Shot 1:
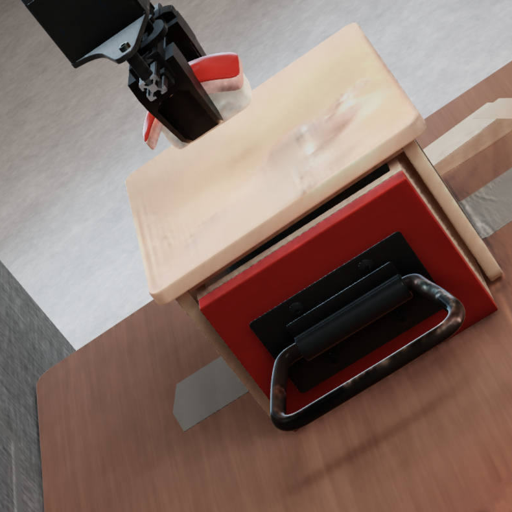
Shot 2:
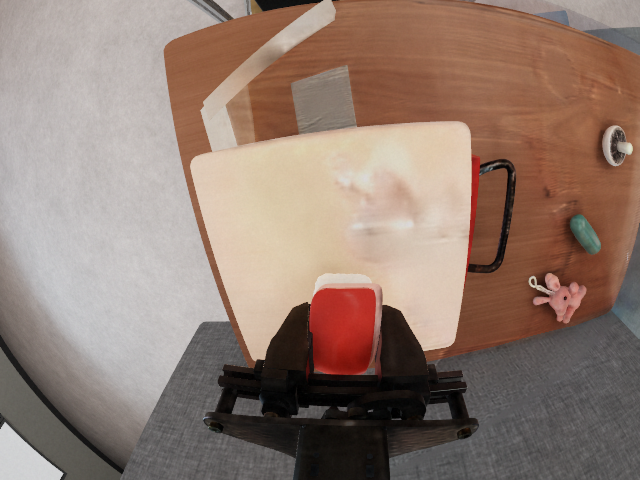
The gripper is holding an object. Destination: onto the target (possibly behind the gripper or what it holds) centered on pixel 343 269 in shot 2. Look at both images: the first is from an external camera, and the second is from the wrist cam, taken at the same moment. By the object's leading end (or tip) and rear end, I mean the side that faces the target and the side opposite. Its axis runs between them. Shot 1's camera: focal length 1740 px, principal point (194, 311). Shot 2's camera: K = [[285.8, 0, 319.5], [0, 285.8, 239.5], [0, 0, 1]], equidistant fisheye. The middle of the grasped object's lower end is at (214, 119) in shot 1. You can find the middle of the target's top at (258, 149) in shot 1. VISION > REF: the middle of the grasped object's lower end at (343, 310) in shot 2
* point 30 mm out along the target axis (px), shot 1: (226, 105)
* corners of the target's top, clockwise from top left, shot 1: (122, 178), (354, 18), (421, 115), (149, 298)
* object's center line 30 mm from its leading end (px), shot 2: (342, 353)
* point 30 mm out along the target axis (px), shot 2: (344, 300)
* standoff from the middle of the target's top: 26.7 mm
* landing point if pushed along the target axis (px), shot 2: (342, 282)
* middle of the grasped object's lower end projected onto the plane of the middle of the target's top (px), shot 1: (243, 158)

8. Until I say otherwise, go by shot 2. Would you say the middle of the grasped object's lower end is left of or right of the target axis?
left

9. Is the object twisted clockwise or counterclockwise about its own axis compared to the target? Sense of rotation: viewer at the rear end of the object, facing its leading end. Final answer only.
clockwise

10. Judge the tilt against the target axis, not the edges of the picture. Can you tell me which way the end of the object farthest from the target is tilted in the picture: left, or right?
Left

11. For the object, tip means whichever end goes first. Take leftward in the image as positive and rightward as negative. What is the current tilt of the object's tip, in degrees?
-1.6°

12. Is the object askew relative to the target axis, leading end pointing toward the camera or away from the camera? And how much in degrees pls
toward, 1.2 degrees

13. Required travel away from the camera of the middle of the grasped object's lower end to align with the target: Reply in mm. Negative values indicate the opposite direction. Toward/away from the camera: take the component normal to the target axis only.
-9.0

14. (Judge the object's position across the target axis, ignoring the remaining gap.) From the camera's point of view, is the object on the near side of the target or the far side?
The far side.
